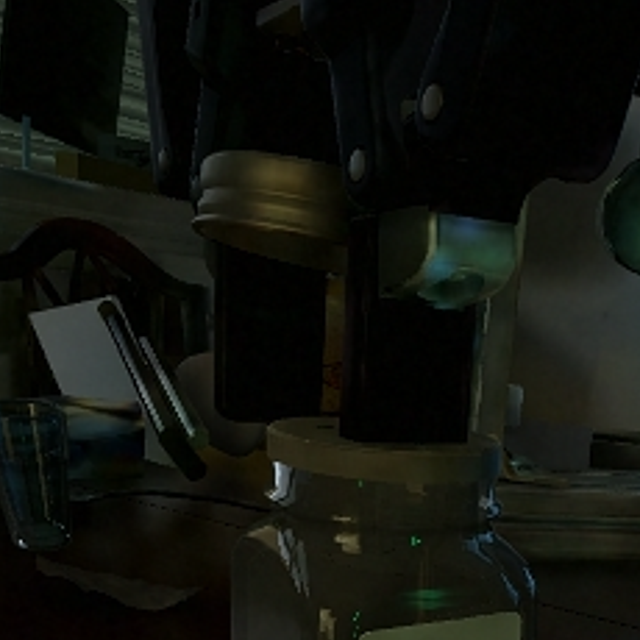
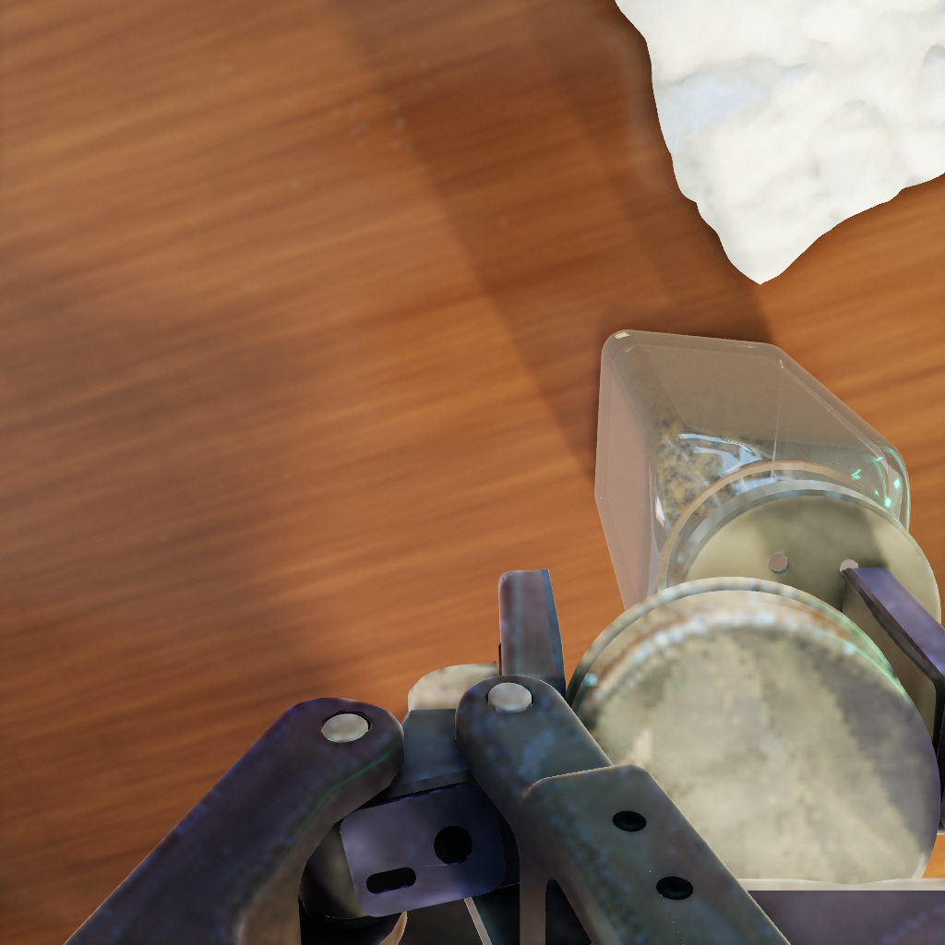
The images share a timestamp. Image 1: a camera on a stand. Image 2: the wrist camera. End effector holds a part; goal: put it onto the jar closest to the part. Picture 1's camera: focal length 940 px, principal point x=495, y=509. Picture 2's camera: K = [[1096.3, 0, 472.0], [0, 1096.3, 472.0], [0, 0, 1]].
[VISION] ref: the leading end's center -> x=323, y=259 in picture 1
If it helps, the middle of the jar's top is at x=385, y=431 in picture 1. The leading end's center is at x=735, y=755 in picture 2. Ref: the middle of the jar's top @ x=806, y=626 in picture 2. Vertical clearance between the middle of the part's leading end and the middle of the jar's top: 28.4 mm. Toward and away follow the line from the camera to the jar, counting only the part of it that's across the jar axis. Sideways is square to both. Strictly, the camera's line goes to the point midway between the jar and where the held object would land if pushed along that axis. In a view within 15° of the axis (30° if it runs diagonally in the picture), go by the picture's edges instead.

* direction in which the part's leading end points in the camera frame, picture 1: [-0.18, 0.98, 0.11]
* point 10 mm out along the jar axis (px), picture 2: x=827, y=656
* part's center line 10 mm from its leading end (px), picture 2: x=756, y=792
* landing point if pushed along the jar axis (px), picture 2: x=690, y=655
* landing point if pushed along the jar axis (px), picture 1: x=314, y=417
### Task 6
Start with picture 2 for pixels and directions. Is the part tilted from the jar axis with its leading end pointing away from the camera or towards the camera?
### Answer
away
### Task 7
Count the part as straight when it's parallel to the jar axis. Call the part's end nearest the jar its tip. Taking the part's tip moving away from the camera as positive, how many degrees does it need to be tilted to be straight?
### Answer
-6°
